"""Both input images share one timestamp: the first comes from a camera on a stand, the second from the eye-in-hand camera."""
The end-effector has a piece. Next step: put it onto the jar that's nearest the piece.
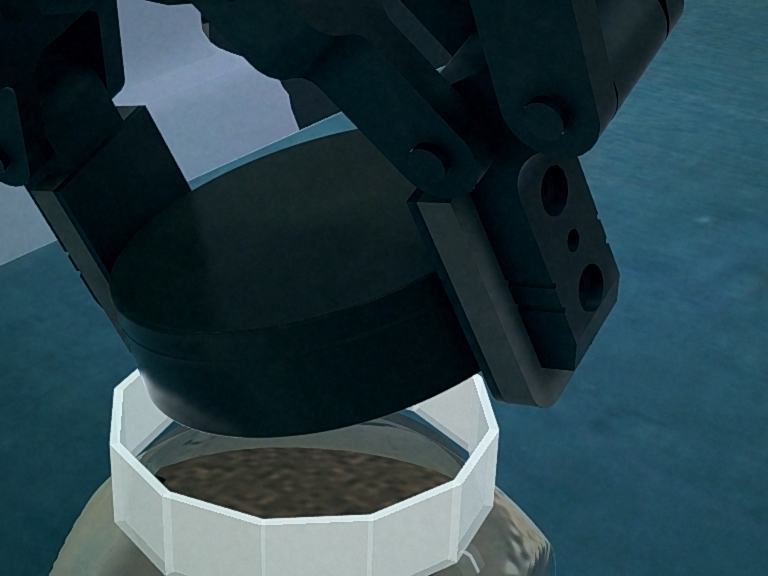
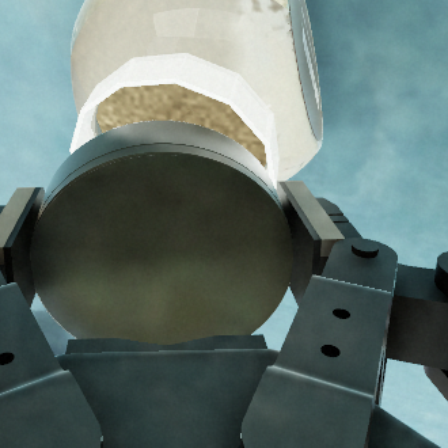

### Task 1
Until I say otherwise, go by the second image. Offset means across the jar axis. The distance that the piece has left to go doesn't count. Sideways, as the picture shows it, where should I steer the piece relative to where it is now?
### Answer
Further left

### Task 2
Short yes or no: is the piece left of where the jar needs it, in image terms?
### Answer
No

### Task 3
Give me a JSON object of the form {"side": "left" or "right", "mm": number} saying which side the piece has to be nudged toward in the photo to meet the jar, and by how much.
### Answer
{"side": "left", "mm": 2.9}

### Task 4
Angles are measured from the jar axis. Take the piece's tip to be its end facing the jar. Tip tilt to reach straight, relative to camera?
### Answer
13° toward the camera.

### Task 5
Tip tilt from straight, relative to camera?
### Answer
13° away from the camera.

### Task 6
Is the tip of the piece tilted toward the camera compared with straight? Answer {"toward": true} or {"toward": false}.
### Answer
{"toward": false}

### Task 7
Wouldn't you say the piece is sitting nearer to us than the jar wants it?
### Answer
No

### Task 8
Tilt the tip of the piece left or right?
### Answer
Right

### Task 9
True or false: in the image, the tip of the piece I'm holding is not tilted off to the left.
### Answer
False

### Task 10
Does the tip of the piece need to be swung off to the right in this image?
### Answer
Yes.
